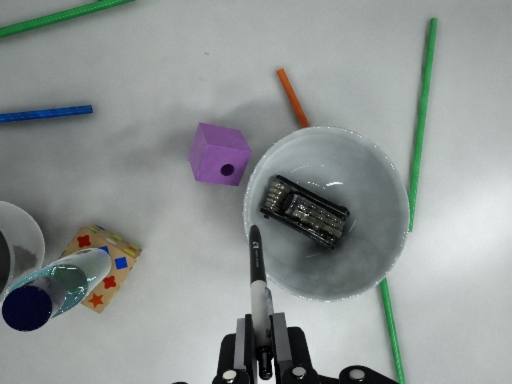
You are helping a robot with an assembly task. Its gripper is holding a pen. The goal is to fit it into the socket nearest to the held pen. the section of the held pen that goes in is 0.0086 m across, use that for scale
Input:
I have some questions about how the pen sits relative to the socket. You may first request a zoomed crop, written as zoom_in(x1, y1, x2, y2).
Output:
zoom_in(190, 130, 310, 250)
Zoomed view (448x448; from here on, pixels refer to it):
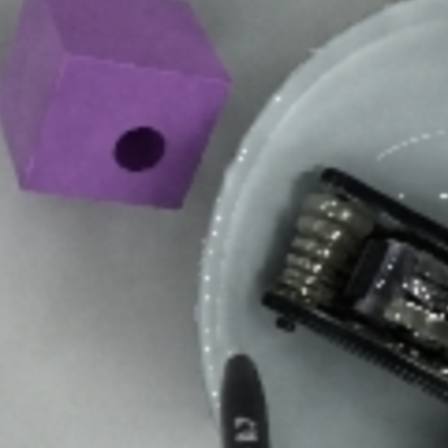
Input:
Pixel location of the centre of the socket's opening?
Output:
(139, 149)
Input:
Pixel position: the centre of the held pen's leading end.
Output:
(238, 353)
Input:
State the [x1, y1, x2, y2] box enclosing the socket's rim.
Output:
[113, 126, 165, 171]
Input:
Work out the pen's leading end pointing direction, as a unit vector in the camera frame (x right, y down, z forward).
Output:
[-0.04, -0.36, 0.93]
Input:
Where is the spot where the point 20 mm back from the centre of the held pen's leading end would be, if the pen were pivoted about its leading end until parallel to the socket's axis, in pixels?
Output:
(270, 424)
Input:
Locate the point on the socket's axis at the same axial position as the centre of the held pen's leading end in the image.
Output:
(224, 345)
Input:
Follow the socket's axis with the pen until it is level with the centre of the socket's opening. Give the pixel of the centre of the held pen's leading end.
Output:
(152, 157)
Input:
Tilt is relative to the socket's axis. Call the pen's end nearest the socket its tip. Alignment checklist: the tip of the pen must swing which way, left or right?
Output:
left
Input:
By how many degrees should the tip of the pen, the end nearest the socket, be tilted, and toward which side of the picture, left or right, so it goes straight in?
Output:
9° to the left
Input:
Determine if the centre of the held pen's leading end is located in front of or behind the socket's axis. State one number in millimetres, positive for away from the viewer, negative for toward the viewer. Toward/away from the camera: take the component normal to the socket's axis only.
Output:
3.7
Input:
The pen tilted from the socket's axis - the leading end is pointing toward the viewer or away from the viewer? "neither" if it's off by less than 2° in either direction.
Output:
away
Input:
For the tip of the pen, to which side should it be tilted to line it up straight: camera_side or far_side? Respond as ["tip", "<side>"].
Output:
["tip", "camera_side"]
